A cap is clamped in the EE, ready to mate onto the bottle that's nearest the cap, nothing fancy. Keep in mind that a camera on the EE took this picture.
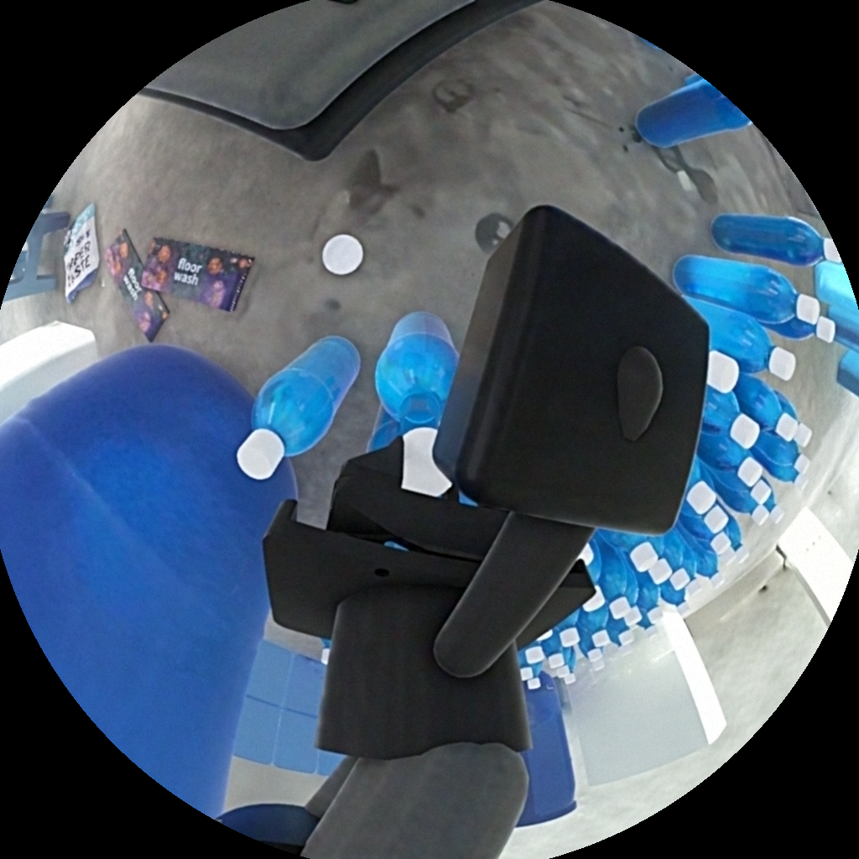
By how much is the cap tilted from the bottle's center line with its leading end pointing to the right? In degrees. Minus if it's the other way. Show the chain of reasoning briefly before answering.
Leading end at (424,451)
20 mm back along its center line: (424,472)
If it were straight, that would be at (425,472)
The difference has a component of 0.7 px to the left
At about 1.95 px/mm, that's 0.7 / 1.95 = 0.4 mm
Its rear end leans asin(0.4 / 20) = 1° that way, so its leading end points to the right
Final answer: 1

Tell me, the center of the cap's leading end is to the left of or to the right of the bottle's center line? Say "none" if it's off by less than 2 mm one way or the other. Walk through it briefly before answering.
Leading end at (424,451), bottle at (419,425)
Gap along the axis ≈ 19.4 mm
Pushed straight on, it lands at (424,433)
Its miss has a component of 4.9 px to the right
Scale that way ≈ 1.62 px/mm
Offset = 4.9 / 1.62 = 3.0 mm
Final answer: Right

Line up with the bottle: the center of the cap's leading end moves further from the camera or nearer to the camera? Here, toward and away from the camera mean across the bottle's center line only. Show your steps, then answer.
Leading end at (424,451), bottle at (419,425)
Gap along the axis ≈ 19.4 mm
Pushed straight on, it lands at (424,433)
Its miss has a component of 8.3 px further from the camera
Scale that way ≈ 1.41 px/mm
Offset = 8.3 / 1.41 = 5.9 mm
Final answer: Nearer
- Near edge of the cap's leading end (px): (424,427)
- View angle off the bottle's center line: 29°
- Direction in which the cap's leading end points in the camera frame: [-0.01, -0.50, 0.87]
